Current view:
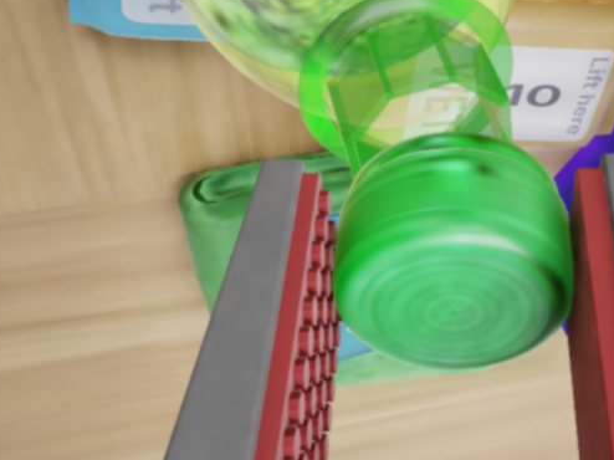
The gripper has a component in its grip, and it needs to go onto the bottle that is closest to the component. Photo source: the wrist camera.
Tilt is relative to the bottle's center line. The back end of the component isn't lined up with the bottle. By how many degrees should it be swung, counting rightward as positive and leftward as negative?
+15°

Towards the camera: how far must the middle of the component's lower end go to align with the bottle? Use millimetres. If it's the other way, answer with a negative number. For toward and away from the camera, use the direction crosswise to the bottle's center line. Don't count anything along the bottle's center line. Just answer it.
3.2

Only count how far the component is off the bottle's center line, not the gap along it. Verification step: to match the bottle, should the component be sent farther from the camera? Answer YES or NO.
NO

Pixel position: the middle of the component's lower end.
[453, 209]

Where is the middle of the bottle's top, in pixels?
[432, 147]

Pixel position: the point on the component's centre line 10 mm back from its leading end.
[453, 267]

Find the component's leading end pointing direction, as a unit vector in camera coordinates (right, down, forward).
[0.01, -0.76, 0.64]

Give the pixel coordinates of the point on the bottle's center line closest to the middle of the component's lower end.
[449, 192]

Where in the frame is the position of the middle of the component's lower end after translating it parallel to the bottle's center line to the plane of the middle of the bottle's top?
[436, 164]
